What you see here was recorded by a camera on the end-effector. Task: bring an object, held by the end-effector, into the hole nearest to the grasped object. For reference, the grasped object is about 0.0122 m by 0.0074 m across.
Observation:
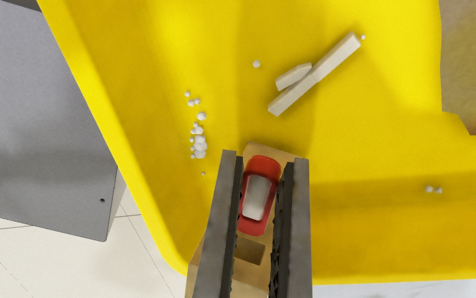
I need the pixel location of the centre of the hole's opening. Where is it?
[245, 249]

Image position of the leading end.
[249, 226]

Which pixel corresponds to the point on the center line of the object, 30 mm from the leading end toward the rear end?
[260, 180]

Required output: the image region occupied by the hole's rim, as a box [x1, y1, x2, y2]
[223, 233, 266, 266]

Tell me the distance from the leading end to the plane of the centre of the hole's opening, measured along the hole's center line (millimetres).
11.8 mm

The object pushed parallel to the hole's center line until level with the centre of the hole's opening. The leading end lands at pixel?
[245, 245]

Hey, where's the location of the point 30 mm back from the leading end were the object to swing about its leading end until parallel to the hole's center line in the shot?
[263, 170]

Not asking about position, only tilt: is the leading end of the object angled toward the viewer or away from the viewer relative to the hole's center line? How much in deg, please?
Away, 9°

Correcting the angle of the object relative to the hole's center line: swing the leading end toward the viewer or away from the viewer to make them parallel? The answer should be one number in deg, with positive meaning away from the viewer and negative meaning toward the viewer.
-9

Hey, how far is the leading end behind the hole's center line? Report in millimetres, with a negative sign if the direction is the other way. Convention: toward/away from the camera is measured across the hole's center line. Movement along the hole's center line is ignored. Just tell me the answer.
1.8

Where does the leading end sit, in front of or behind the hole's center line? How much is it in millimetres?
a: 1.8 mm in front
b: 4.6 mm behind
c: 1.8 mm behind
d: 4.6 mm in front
c

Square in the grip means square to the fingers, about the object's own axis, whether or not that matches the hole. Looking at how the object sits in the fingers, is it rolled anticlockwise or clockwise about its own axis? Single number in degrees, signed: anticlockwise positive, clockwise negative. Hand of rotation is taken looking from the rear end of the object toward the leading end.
-12

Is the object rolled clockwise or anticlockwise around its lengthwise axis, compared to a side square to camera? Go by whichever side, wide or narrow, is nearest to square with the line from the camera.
Clockwise

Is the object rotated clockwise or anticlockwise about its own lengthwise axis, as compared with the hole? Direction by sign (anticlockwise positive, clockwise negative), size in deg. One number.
2
